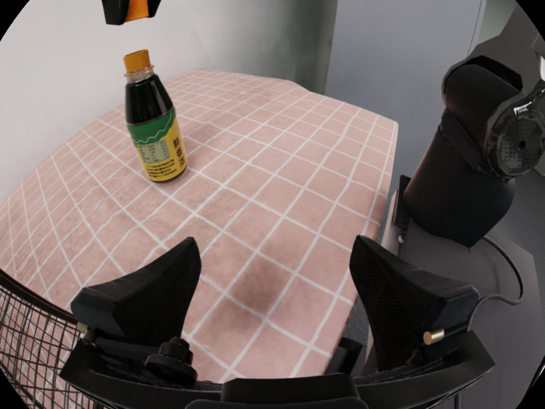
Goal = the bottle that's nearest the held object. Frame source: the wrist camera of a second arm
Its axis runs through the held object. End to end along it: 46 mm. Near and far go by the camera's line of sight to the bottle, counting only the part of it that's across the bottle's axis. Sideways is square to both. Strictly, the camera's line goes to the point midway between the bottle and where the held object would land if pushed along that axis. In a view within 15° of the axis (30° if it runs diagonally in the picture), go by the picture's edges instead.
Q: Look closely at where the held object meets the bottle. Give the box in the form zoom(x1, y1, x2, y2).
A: zoom(70, 0, 170, 100)
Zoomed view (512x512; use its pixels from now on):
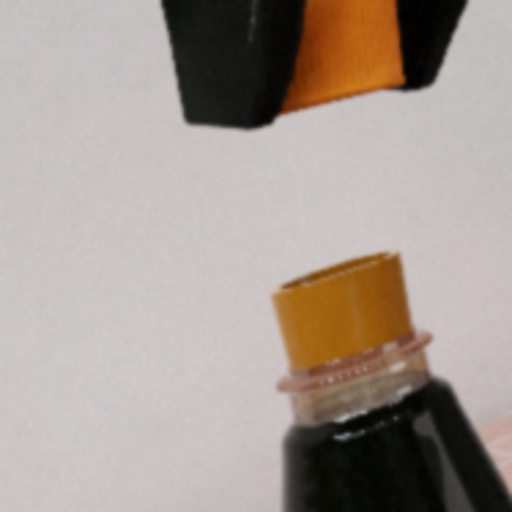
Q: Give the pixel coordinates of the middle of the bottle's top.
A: (334, 270)
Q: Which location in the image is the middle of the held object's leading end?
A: (318, 105)
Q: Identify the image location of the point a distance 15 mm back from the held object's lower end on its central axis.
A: (311, 29)
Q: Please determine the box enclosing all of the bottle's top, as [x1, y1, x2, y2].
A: [268, 249, 399, 293]
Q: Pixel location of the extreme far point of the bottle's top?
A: (333, 264)
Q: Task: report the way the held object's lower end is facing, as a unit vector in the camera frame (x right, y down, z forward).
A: [-0.09, 0.63, 0.77]
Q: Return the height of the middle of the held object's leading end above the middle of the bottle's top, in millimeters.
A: 33 mm
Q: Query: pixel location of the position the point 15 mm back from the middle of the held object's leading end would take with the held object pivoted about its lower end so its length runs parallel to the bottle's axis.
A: (308, 30)
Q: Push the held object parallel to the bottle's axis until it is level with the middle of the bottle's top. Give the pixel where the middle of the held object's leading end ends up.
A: (344, 267)
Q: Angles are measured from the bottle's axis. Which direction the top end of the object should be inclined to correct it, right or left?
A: It should be inclined to the left.
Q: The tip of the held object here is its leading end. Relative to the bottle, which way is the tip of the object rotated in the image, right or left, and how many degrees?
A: Left, 2.1 degrees
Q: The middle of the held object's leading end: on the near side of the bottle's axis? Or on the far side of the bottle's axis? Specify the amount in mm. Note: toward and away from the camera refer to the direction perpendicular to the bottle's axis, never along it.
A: Can't tell exactly from this view: somewhere between 12 mm to the near side and 13 mm to the far side. I'd look again from closer, or from another side.
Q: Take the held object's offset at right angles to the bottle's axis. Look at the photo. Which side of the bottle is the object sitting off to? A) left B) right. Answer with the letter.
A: B
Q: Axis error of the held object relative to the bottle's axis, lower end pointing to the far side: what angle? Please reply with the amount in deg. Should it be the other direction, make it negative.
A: 2.5
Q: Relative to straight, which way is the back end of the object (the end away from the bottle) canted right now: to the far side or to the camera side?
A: Camera side
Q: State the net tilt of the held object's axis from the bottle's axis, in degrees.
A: 3.2°
